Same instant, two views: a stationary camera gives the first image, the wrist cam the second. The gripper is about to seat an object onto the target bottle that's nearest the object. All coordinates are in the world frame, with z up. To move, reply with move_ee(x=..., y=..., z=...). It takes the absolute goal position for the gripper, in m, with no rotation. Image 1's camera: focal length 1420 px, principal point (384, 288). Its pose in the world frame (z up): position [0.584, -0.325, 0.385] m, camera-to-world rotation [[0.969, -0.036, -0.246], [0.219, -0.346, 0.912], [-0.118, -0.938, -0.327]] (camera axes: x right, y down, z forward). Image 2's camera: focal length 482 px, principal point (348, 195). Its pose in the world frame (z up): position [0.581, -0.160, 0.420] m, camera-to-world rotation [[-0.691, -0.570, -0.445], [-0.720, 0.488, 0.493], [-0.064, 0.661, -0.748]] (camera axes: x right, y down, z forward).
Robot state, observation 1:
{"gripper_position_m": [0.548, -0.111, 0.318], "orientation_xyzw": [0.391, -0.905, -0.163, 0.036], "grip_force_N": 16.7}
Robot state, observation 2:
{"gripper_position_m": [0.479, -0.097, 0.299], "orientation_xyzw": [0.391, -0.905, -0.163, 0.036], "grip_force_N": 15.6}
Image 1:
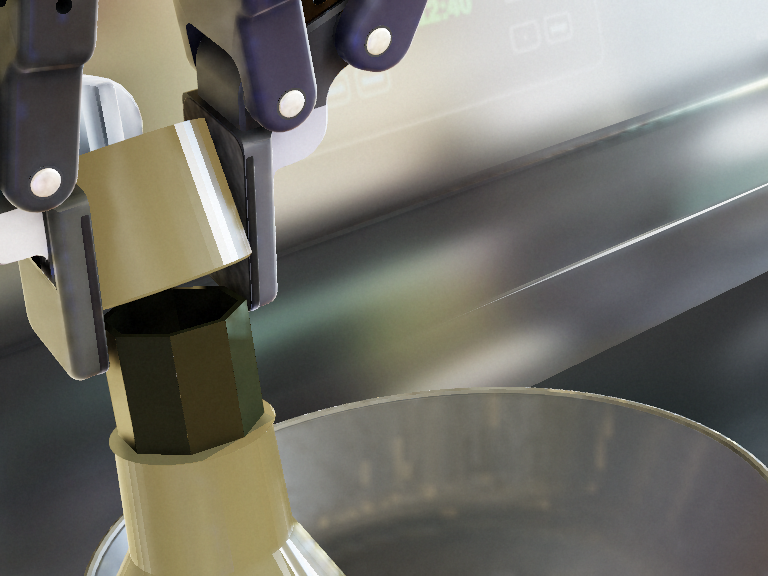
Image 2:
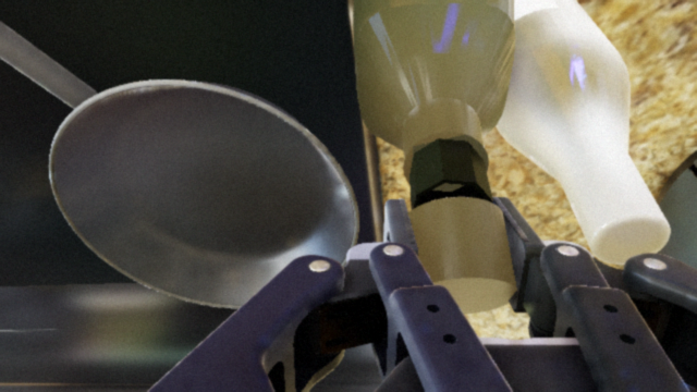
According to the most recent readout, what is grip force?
15.6 N

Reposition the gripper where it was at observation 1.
move_ee(x=0.548, y=-0.111, z=0.318)
